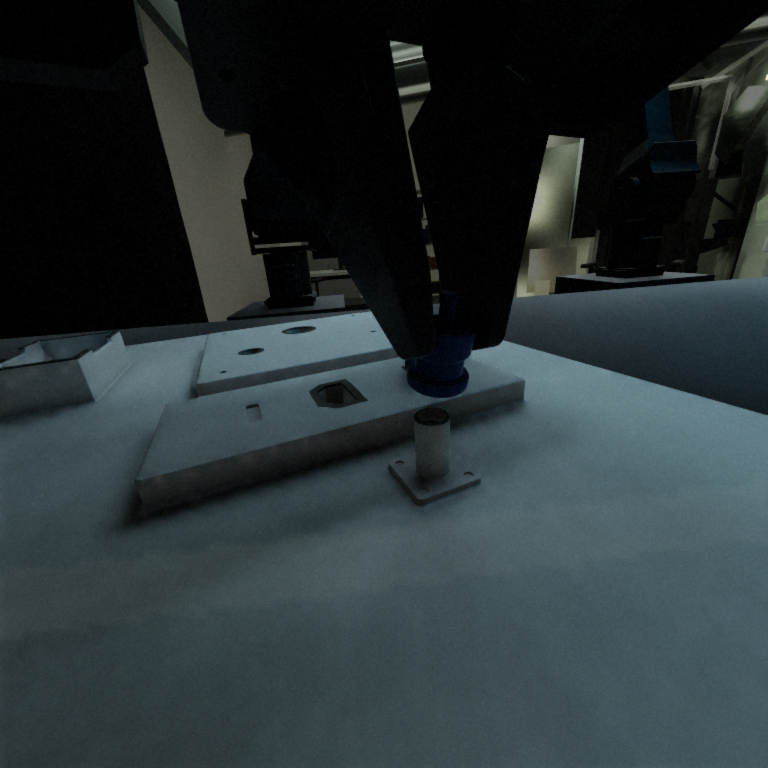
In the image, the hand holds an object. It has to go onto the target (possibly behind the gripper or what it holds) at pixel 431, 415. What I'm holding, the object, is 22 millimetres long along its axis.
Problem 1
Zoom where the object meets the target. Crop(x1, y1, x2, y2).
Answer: crop(310, 220, 530, 440)
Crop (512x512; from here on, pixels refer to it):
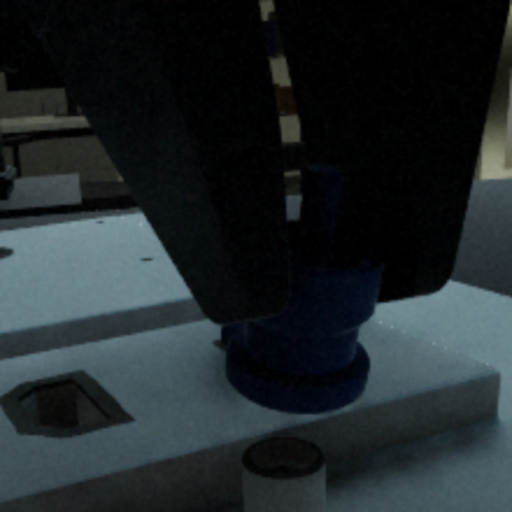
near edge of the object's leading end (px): (294, 416)
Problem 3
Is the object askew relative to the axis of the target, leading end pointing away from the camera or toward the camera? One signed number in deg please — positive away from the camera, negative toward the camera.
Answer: 9
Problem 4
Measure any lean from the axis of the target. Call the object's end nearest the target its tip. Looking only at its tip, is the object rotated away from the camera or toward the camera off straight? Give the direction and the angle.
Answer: Away from the camera, 9°
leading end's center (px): (294, 378)
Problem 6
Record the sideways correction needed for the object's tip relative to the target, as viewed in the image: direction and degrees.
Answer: Right, 7°
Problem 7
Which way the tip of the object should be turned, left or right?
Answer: It should be turned to the right.
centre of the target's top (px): (283, 453)
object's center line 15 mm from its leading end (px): (313, 241)
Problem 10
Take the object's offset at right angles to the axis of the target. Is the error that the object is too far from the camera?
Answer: Yes
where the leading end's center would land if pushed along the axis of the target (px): (295, 430)
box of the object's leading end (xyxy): [224, 344, 365, 417]
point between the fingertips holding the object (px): (334, 308)
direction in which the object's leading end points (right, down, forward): [-0.04, 0.85, 0.52]
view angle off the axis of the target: 63 degrees
